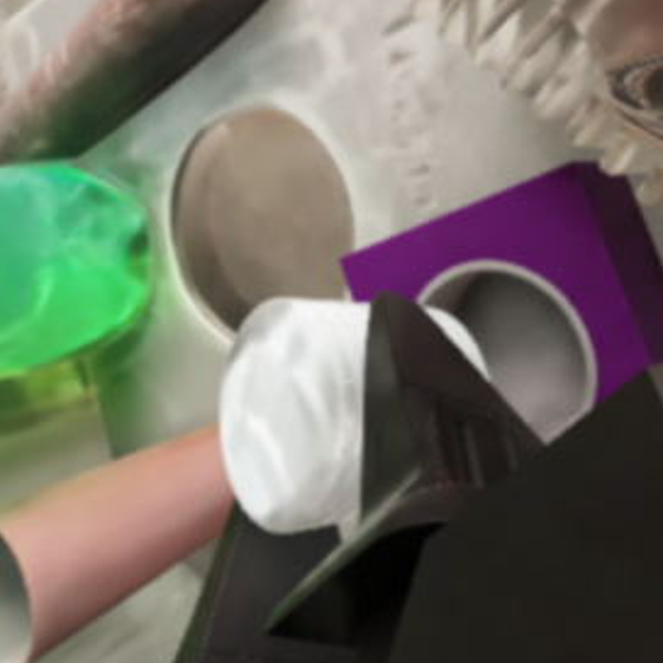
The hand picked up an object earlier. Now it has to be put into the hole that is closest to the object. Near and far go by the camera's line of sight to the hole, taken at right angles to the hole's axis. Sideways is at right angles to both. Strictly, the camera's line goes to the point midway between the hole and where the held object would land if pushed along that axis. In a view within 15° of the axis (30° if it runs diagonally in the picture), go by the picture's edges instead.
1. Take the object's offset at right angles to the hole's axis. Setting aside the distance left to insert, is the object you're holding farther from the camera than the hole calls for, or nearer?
Farther
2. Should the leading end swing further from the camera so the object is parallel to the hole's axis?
Yes
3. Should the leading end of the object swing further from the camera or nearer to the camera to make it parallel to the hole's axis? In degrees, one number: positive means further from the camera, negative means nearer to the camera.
8
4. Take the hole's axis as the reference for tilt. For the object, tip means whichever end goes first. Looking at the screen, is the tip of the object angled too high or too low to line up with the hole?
Too low
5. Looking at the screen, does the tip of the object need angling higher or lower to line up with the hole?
Higher
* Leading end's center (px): x=422, y=401
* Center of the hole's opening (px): x=492, y=362
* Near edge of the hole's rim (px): x=568, y=316
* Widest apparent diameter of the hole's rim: 195 px
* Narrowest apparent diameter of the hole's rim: 166 px
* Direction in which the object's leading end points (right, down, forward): [0.74, 0.14, 0.66]
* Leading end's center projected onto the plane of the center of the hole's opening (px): x=447, y=385
